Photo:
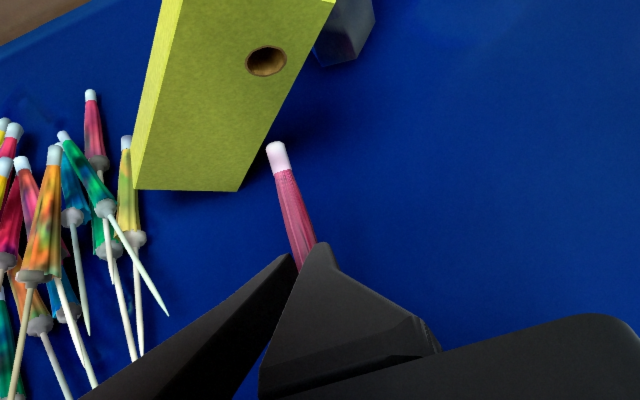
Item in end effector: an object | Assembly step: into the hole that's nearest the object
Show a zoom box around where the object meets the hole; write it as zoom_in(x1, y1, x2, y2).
zoom_in(120, 0, 430, 310)
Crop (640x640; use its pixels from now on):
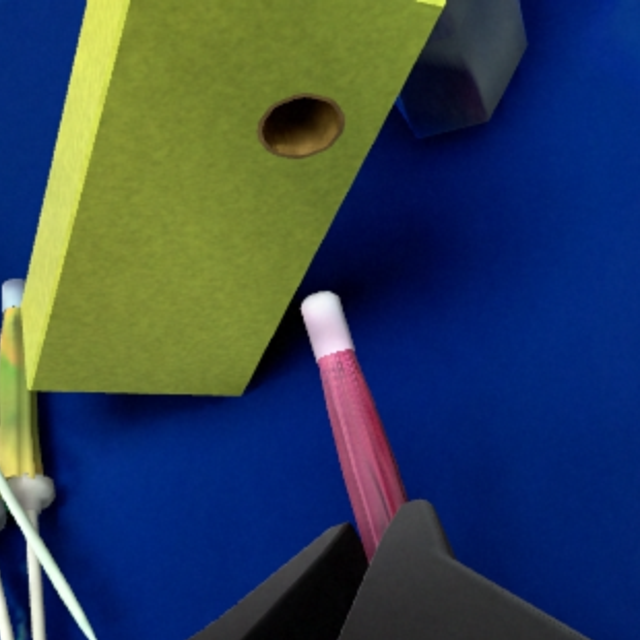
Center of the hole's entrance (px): [301, 127]
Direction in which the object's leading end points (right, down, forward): [-0.29, -0.95, 0.14]
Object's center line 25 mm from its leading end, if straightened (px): [357, 466]

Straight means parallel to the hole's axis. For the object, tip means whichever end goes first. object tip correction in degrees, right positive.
3.3

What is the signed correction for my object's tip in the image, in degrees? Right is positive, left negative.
3.3°

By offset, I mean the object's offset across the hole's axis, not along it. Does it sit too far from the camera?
Yes.

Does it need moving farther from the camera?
No.

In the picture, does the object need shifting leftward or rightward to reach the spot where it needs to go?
It needs shifting rightward.

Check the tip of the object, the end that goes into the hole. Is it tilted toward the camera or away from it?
Toward the camera

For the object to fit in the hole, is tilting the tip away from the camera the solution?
Yes
